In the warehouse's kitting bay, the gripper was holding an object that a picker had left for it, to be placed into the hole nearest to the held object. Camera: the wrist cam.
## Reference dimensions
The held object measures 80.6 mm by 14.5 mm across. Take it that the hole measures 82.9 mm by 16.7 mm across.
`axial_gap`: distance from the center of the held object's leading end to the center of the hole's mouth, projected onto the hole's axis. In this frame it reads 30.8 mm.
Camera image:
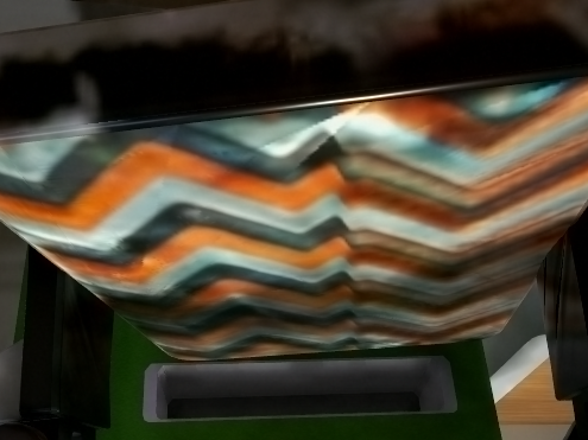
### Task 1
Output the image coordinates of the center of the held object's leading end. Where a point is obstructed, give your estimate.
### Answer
(330, 325)
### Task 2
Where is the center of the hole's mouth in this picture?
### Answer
(300, 387)
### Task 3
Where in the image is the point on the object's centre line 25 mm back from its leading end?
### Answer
(322, 293)
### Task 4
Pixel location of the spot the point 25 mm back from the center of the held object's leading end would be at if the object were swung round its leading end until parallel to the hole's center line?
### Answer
(341, 271)
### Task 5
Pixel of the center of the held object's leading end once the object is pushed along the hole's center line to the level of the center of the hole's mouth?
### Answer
(319, 374)
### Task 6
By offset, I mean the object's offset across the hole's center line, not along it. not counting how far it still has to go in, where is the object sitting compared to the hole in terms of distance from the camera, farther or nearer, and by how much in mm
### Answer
farther, 5.4 mm
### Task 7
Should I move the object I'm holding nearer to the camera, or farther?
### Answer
I should move it nearer.
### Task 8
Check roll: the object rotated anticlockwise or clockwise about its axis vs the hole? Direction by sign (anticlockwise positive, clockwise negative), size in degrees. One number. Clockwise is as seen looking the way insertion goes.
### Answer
-1.0
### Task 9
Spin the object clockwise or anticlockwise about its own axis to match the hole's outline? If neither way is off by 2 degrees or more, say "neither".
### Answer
neither
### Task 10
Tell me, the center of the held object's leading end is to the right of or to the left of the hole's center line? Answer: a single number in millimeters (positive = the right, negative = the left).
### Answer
4.8
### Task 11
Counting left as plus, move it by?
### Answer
4.8 mm
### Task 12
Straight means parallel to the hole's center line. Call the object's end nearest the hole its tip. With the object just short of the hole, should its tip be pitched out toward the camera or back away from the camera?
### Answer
Out toward the camera
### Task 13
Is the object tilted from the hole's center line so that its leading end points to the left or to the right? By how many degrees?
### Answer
7.1 degrees right
